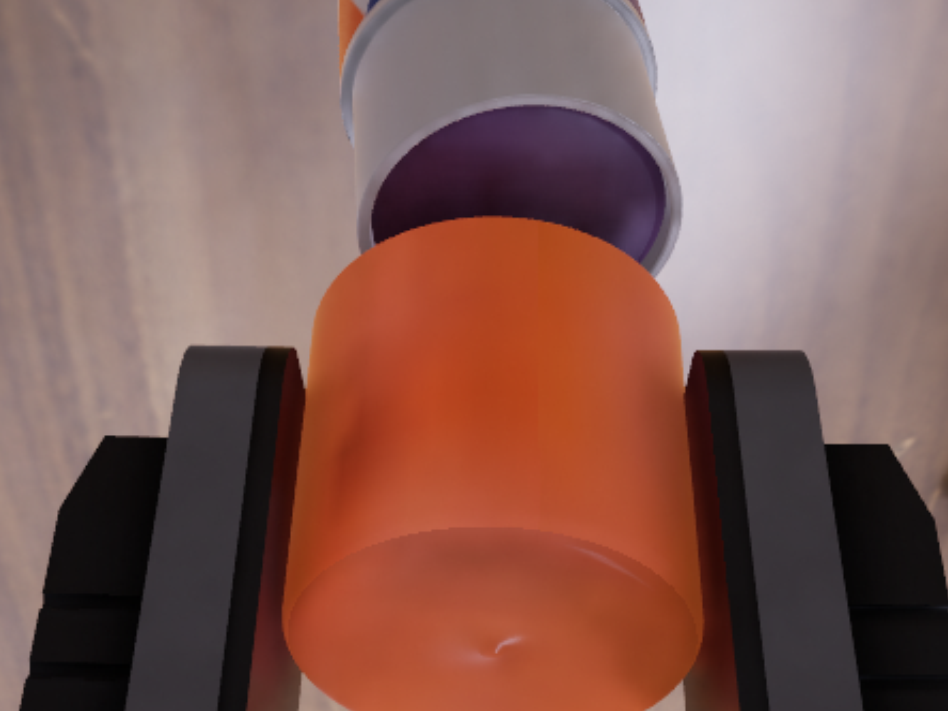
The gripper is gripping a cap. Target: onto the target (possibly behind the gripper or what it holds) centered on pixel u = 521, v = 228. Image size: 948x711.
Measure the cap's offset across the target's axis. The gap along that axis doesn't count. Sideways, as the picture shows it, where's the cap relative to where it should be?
Too far left
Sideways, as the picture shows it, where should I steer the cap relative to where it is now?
Further right
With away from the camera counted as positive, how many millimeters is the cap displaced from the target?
4.9 mm
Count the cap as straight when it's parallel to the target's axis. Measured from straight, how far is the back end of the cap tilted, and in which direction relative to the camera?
3°, away from the camera
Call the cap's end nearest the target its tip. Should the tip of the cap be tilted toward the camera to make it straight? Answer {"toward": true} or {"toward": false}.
{"toward": false}
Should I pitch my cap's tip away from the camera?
Yes.
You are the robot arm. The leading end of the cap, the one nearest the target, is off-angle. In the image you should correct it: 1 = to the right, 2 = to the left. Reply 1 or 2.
2
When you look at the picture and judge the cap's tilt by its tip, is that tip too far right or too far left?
The tip is too far right.
